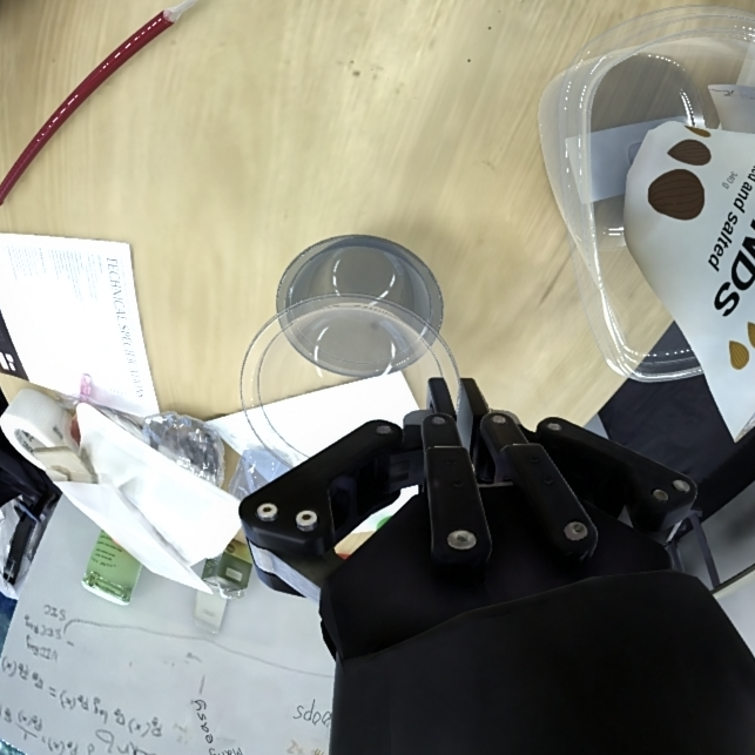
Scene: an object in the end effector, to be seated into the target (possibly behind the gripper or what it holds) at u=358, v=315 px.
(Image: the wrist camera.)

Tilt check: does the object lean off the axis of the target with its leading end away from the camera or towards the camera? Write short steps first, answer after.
If it were straight, the object would be seen about 39° from end-on
It's seen about 25° from end-on
Its rear end leans 39 - 25 = 14° towards the camera, so its leading end points away from the camera
Answer: away

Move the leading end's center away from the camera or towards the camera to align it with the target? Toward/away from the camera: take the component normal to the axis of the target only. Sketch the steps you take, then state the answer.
Leading end at [355, 353], target at [358, 315]
Gap along the axis ≈ 19.4 mm
Pushed straight in, it lands at [358, 332]
Its miss has a component of 16.5 px away from the camera
Scale that way ≈ 1.41 px/mm
Offset = 16.5 / 1.41 = 11.7 mm
Answer: towards

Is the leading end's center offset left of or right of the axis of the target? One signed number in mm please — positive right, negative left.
1.7
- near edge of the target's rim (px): [368, 247]
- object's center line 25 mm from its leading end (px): [352, 374]
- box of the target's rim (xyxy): [285, 247, 432, 371]
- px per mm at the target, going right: 1.8
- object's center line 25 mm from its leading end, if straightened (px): [351, 384]
